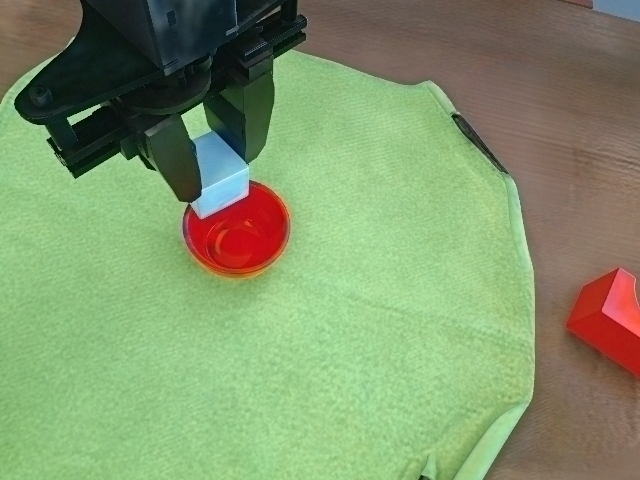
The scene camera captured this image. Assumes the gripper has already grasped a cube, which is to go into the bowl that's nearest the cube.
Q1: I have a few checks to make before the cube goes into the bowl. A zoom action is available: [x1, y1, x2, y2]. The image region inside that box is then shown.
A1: [100, 20, 380, 300]
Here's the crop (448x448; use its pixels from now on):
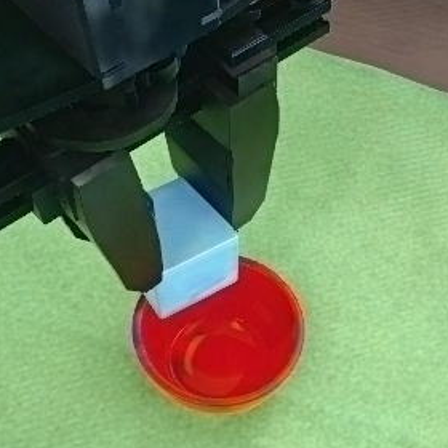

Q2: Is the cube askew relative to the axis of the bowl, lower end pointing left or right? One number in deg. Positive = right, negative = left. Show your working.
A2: Lower end at (178, 269)
20 mm back along its center line: (174, 229)
If it were straight, that would be at (176, 230)
The difference has a component of 1.7 px left
At about 4.0 px/mm, that's 1.7 / 4.0 = 0.4 mm
Its top leans asin(0.4 / 20) = 1° that way, so its lower end points right
Answer: 1

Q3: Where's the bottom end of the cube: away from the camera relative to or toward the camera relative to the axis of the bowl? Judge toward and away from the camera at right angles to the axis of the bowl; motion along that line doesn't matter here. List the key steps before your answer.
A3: Lower end at (178, 269), bowl at (219, 326)
Gap along the axis ≈ 3.1 mm
Pushed straight in, it lands at (179, 275)
Its miss has a component of 51.4 px away from the camera
Scale that way ≈ 3.16 px/mm
Offset = 51.4 / 3.16 = 16.3 mm
Answer: Away
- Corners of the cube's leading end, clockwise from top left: (118, 257), (195, 221), (238, 281), (160, 321)
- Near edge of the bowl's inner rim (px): (222, 397)
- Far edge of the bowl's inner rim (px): (217, 259)
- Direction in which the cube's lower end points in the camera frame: [-0.14, 0.42, 0.90]
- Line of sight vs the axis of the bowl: 26°
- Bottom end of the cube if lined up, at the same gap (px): (220, 320)
